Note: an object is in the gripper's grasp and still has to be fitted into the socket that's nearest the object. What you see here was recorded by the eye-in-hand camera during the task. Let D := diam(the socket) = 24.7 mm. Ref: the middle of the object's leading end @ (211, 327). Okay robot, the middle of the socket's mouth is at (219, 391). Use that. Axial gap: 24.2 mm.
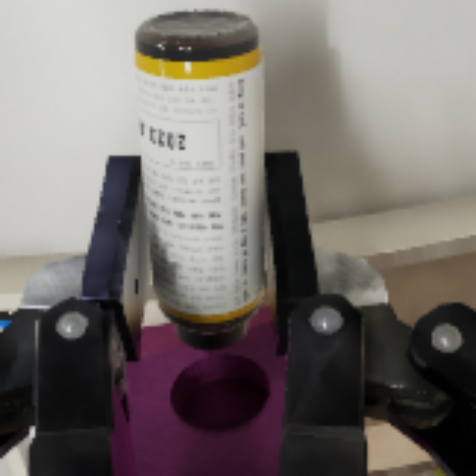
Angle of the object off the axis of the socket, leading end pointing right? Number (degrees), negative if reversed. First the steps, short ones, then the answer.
Leading end at (211, 327)
50 mm back along its center line: (200, 123)
If it were straight, that would be at (165, 142)
The difference has a component of 40.2 px right
At about 5.37 px/mm, that's 40.2 / 5.37 = 7.5 mm
Its rear end leans asin(7.5 / 50) = 9° that way, so its leading end points left
Final answer: -9
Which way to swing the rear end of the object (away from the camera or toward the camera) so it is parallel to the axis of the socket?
Toward
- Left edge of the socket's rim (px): (170, 402)
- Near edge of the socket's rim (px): (230, 429)
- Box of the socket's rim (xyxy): [170, 354, 269, 431]
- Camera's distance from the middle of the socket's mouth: 17.6 cm
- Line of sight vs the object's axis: 50°
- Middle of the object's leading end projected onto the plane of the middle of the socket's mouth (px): (228, 389)
